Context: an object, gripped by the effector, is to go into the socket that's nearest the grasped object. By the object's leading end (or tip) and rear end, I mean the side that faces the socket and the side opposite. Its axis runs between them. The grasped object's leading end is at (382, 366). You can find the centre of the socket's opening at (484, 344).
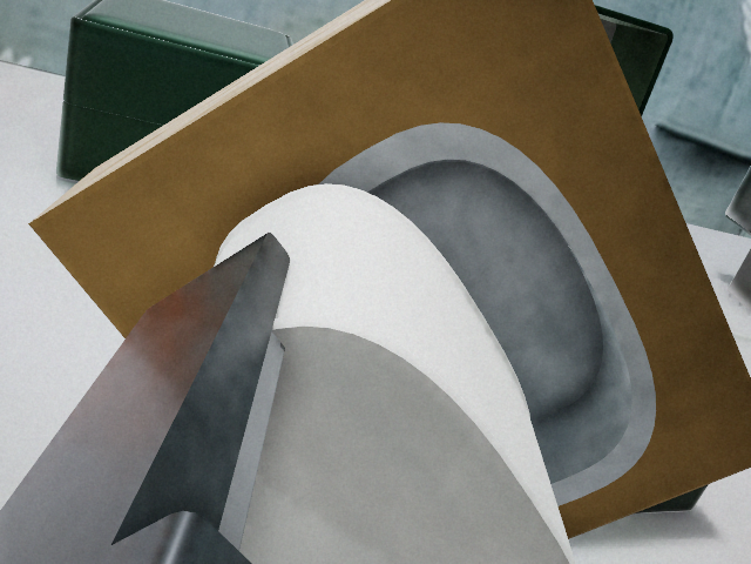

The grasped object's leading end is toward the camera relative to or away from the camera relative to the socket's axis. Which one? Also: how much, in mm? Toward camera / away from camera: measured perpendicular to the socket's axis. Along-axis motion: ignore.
toward, 6 mm

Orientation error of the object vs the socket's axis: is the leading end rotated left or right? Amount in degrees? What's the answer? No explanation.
left, 1°

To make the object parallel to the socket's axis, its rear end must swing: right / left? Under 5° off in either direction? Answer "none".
none

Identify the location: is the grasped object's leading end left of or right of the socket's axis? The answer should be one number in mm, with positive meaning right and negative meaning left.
-19

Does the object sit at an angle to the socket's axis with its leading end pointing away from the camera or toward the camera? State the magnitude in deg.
0°

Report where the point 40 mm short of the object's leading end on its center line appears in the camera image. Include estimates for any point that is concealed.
(385, 543)

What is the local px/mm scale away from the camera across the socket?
4.4

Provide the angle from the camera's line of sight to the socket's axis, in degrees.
32°

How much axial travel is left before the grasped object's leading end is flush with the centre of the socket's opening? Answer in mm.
13 mm

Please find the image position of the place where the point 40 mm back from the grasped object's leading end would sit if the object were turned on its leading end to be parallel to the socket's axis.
(380, 541)

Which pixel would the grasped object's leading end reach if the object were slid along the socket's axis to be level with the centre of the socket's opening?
(382, 327)
